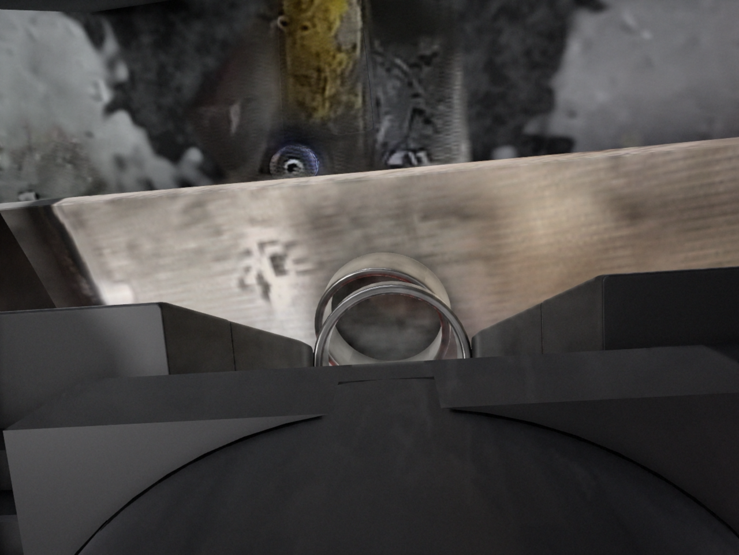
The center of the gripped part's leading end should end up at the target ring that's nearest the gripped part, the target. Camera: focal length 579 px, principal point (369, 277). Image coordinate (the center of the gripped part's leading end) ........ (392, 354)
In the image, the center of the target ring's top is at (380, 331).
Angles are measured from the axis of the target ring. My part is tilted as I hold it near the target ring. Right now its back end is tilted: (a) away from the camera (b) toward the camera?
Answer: b
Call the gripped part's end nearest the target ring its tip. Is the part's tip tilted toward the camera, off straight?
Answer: No.
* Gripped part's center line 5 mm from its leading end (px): (392, 358)
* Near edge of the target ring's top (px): (395, 269)
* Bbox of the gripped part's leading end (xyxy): [319, 280, 466, 427]
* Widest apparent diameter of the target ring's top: 138 px
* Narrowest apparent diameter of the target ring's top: 119 px
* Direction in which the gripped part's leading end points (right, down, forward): [0.04, -0.06, 1.00]
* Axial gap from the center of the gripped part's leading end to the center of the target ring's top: 11.5 mm
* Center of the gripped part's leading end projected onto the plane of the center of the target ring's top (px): (397, 333)
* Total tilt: 21°
